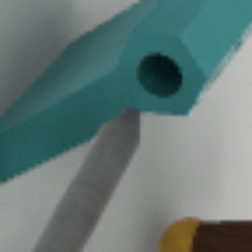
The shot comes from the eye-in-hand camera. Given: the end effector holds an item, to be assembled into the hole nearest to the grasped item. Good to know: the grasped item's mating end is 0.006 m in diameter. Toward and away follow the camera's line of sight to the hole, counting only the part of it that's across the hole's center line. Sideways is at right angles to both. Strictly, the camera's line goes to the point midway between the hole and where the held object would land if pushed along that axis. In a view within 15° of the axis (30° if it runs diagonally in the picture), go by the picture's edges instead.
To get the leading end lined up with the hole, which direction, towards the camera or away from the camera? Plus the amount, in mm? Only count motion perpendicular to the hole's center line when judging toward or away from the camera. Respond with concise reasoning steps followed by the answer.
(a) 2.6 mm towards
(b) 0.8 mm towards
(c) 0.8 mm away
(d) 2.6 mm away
Leading end at (132, 113), hole at (159, 75)
Gap along the axis ≈ 7.2 mm
Pushed straight in, it lands at (152, 89)
Its miss has a component of 15.5 px away from the camera
Scale that way ≈ 5.87 px/mm
Offset = 15.5 / 5.87 = 2.6 mm
=> a

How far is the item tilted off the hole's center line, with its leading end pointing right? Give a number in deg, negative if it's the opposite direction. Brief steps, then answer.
Leading end at (132, 113)
20 mm back along its center line: (89, 193)
If it were straight, that would be at (73, 186)
The difference has a component of 16.6 px right
At about 7.67 px/mm, that's 16.6 / 7.67 = 2.2 mm
Its rear end leans asin(2.2 / 20) = 6° that way, so its leading end points left
=> -6
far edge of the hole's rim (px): (146, 91)
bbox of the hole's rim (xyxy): [137, 53, 182, 97]
